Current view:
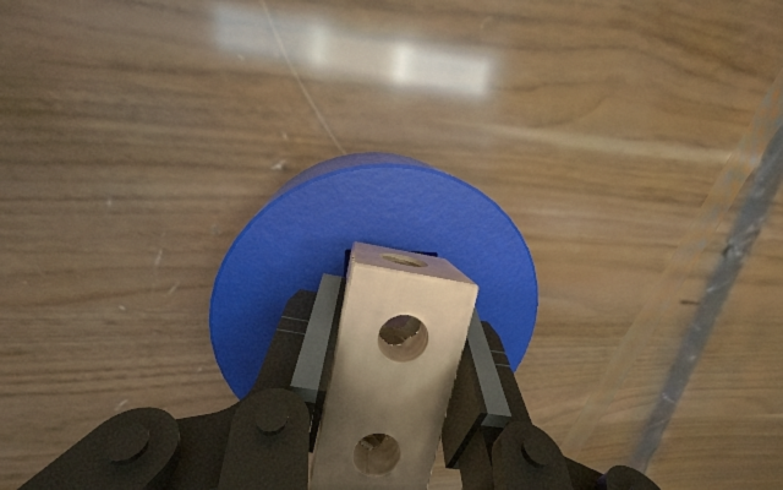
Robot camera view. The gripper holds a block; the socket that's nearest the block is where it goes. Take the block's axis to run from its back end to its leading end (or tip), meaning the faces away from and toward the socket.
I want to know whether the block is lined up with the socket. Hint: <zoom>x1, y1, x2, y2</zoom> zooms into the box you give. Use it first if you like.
<zoom>190, 120, 560, 490</zoom>
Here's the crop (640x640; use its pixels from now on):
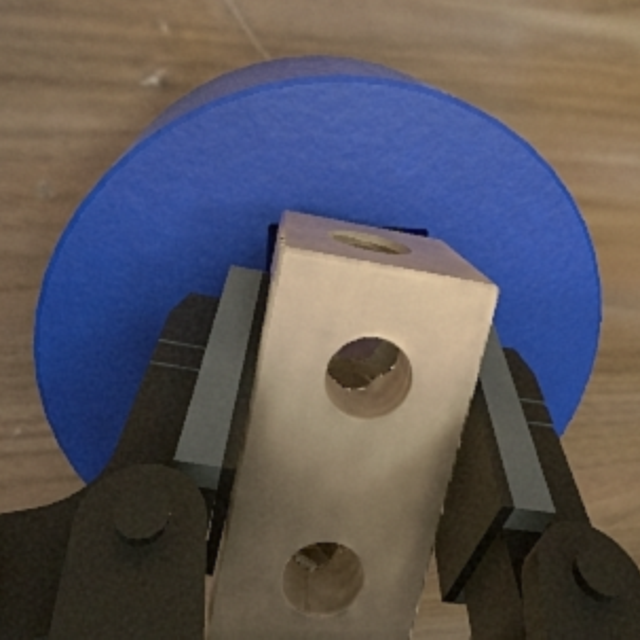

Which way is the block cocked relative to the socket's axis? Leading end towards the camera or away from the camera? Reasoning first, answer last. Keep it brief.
Leading end at (329, 383)
30 mm back along its center line: (345, 482)
If it were straight, that would be at (355, 514)
The difference has a component of 30.4 px towards the camera
At about 5.63 px/mm, that's 30.4 / 5.63 = 5.4 mm
Its back end leans asin(5.4 / 30) = 10° that way, so its leading end points away from the camera
=> away

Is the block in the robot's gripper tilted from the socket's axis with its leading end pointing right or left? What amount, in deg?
right, 1°

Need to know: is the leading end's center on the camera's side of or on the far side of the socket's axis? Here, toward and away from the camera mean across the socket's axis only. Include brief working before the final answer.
Leading end at (329, 383), socket at (336, 364)
Gap along the axis ≈ 16.3 mm
Pushed straight in, it lands at (320, 337)
Its miss has a component of 30.1 px towards the camera
Scale that way ≈ 4.04 px/mm
Offset = 30.1 / 4.04 = 7.5 mm
=> camera's side

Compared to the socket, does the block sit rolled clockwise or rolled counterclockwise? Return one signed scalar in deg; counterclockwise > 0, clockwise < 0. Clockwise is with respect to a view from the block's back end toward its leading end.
-8

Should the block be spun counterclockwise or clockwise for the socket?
Counterclockwise

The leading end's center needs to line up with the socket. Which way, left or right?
right

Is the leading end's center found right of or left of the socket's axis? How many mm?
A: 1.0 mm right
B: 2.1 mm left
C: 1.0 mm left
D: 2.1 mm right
B
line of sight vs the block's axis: 26°
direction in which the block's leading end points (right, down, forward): [-0.10, -0.17, 0.98]
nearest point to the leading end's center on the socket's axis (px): (347, 413)
